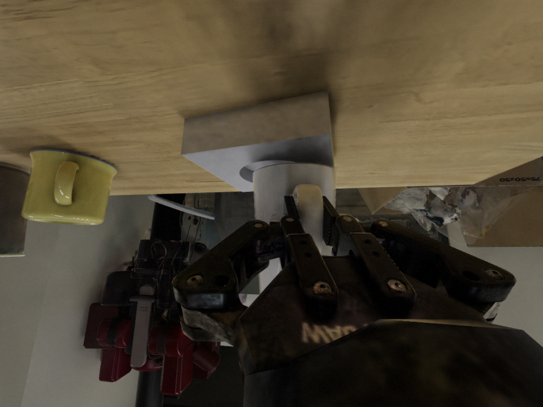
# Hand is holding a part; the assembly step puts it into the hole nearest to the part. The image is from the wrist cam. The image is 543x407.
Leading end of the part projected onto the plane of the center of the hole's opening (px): (293, 166)
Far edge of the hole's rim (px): (277, 185)

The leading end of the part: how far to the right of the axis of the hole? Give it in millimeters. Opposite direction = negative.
18.8

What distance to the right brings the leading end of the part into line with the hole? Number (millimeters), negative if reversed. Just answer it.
-18.8
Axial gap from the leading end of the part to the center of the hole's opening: 8.8 mm
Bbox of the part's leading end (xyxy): [252, 161, 335, 182]
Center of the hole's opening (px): (276, 175)

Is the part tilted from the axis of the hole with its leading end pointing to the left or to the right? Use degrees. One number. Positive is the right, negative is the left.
-1

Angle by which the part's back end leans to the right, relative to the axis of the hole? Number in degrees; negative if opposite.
1

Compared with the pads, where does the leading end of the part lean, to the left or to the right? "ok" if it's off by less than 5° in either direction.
ok
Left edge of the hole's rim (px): (239, 175)
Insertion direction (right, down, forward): [0.01, -0.98, 0.21]

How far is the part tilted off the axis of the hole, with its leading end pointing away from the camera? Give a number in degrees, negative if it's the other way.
-6

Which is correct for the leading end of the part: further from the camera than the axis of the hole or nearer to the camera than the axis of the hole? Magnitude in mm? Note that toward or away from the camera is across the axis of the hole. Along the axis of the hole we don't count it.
Hard to tell from this view: probably between 30.0 mm nearer and 16.0 mm nearer. A closer look or another angle would help.
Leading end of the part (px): (293, 174)
